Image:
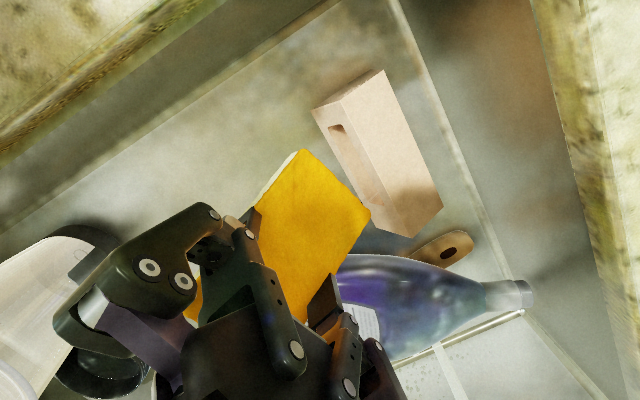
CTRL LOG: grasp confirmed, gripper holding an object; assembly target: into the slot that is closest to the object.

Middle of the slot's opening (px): (356, 167)
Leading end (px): (335, 182)
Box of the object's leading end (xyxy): [298, 147, 371, 212]
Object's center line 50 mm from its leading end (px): (293, 241)
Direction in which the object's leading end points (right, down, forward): [0.55, -0.77, 0.33]
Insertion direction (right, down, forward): [0.74, -0.60, 0.31]
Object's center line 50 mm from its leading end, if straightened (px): (278, 227)
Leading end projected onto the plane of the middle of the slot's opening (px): (360, 161)
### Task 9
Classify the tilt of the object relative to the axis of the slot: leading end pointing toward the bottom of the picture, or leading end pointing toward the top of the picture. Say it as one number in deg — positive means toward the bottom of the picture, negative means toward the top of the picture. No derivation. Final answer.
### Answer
-14
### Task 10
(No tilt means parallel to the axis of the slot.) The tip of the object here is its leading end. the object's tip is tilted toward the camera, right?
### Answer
no
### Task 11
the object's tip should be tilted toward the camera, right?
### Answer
yes
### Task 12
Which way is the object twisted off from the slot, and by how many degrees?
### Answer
Counterclockwise, 5°
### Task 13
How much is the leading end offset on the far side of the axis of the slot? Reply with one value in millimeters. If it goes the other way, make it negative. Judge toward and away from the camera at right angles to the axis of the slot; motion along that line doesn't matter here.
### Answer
-11.1
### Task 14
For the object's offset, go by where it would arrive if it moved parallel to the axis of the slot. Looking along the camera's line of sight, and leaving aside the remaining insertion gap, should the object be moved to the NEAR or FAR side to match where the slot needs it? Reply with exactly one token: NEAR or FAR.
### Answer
FAR
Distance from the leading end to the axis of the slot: 11.2 mm
